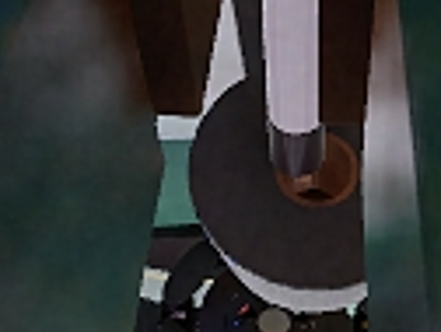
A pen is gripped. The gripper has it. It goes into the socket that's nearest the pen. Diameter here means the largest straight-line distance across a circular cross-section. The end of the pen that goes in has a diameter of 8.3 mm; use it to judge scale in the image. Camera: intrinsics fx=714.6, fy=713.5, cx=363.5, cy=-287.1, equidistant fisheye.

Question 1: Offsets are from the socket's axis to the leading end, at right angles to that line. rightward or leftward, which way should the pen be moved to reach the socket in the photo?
rightward
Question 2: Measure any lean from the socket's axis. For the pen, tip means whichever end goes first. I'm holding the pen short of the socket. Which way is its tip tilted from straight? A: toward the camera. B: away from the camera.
A
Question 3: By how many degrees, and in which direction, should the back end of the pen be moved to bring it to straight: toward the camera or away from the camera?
21°, toward the camera
